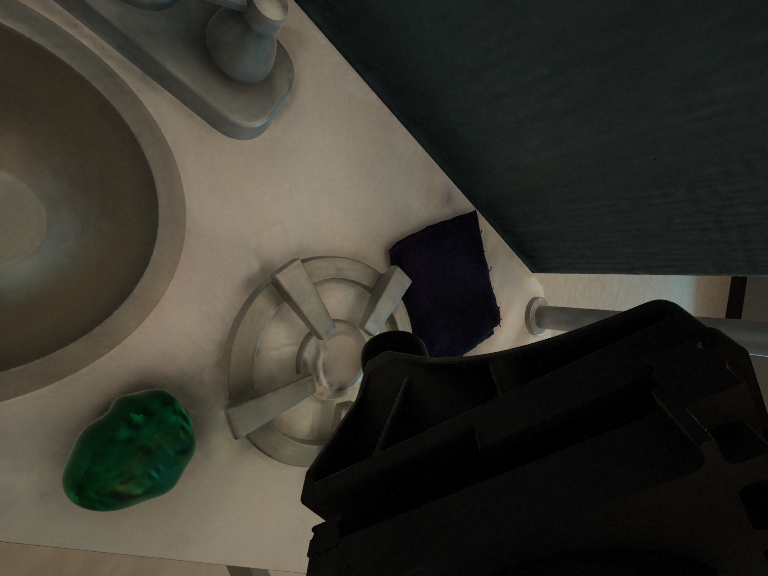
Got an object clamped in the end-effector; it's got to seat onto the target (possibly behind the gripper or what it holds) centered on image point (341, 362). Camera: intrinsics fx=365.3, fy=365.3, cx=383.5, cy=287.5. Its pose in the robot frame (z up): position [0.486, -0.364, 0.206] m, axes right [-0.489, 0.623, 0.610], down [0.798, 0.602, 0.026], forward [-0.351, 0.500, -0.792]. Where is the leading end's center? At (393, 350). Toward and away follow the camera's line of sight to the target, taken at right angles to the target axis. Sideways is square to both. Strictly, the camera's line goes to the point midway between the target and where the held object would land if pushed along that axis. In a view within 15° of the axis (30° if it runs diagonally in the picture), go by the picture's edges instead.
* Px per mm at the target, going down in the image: 1.7
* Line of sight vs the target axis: 33.3°
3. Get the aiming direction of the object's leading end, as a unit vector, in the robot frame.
[-0.68, 0.07, -0.73]
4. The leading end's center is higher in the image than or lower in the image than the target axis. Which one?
Higher
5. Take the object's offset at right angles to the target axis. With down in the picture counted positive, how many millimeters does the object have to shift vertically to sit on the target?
14.7 mm
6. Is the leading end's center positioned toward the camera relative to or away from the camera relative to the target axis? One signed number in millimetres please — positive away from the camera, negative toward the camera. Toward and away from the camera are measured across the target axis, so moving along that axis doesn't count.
0.8
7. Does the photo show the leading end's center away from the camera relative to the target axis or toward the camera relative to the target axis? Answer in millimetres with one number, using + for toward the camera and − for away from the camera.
-0.8
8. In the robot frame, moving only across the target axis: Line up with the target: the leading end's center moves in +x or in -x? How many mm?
14.3 mm +x
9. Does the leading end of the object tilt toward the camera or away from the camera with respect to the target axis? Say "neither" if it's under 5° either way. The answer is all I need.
Away
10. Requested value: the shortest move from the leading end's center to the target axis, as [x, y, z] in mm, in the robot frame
[14.3, 3.5, 0.0]
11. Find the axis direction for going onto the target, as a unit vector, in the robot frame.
[0.00, 0.00, -1.00]
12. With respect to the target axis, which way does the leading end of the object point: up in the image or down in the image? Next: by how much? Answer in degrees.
39.0° up
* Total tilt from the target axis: 42.9°
